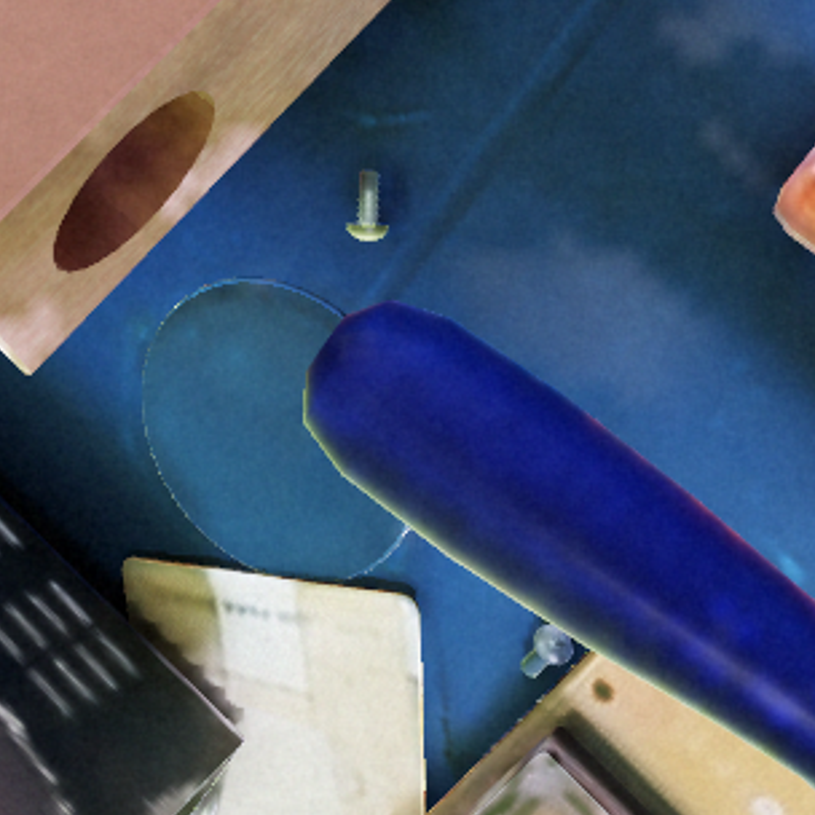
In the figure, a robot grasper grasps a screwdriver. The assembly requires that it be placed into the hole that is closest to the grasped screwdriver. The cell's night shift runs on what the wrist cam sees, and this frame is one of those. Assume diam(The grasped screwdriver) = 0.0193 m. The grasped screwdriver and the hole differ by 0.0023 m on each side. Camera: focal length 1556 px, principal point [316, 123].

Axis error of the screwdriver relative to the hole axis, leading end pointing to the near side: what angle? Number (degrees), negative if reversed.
8
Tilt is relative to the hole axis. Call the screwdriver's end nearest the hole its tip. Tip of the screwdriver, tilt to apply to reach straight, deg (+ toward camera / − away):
-8°
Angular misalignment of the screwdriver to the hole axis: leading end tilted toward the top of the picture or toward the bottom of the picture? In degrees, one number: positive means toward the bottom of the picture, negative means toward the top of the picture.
5
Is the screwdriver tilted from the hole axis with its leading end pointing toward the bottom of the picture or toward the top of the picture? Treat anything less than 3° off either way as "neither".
down
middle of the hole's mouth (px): [136, 182]
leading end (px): [325, 344]
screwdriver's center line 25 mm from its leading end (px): [533, 493]
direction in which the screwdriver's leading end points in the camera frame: [-0.81, -0.57, 0.13]
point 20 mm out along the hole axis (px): [278, 304]
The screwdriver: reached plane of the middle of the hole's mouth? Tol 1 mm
no
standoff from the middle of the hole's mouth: 26.4 mm
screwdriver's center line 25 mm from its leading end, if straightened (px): [521, 513]
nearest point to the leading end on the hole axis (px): [325, 345]
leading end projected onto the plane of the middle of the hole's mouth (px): [136, 182]
